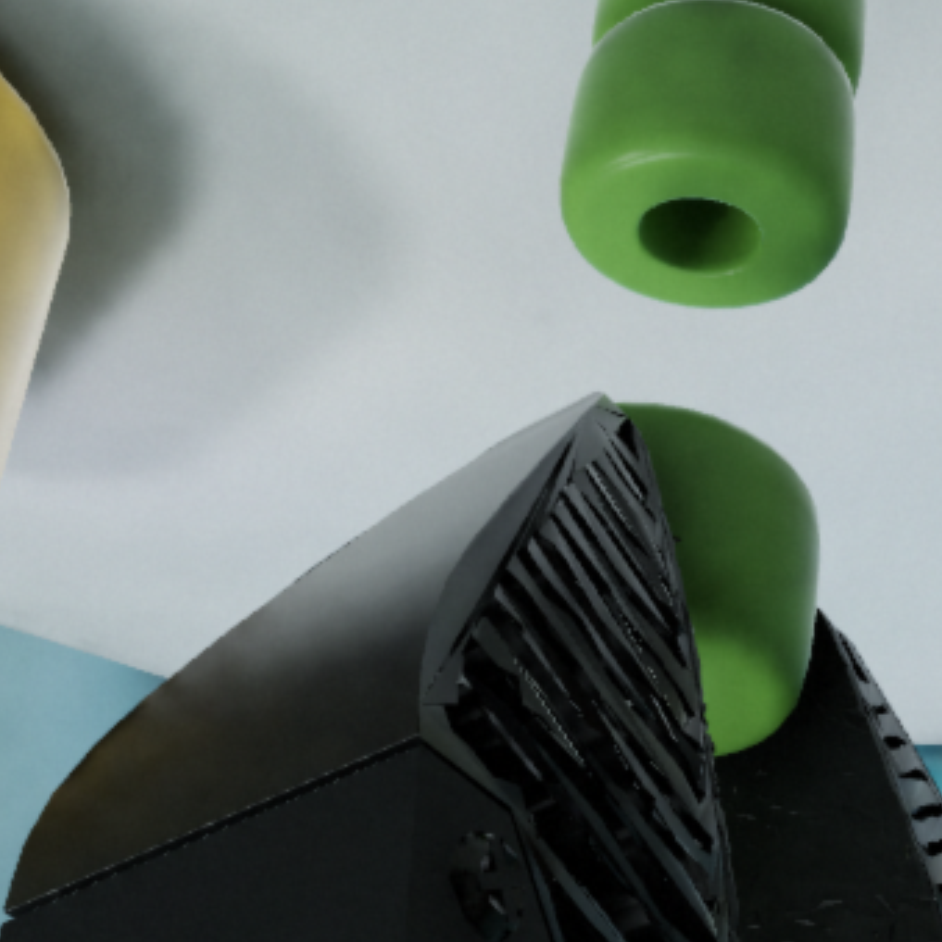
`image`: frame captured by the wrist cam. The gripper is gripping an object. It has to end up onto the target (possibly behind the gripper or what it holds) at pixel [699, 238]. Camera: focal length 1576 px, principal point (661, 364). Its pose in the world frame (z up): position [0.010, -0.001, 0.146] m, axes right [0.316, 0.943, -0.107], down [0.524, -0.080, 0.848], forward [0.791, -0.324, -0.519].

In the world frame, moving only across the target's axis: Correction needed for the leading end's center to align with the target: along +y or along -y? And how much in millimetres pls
1 mm +y

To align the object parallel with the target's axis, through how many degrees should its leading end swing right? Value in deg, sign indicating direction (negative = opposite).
-3

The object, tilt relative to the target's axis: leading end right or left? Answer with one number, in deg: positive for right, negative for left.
3

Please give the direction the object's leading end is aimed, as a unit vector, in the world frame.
[0.14, 0.00, -0.99]

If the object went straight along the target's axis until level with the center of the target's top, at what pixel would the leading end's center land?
(691, 239)

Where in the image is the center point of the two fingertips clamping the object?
(673, 517)

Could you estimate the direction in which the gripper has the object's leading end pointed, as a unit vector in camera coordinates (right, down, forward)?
[0.15, -0.76, 0.63]

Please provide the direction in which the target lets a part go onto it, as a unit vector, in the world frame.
[0.00, 0.00, -1.00]

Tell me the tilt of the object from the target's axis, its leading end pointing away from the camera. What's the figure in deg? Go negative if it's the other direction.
8

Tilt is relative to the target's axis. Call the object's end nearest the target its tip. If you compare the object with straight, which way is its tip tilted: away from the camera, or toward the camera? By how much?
Away from the camera, 8 degrees

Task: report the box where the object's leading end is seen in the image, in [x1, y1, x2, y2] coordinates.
[510, 393, 817, 574]

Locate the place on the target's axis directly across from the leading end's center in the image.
(670, 489)

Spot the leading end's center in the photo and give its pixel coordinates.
(661, 490)
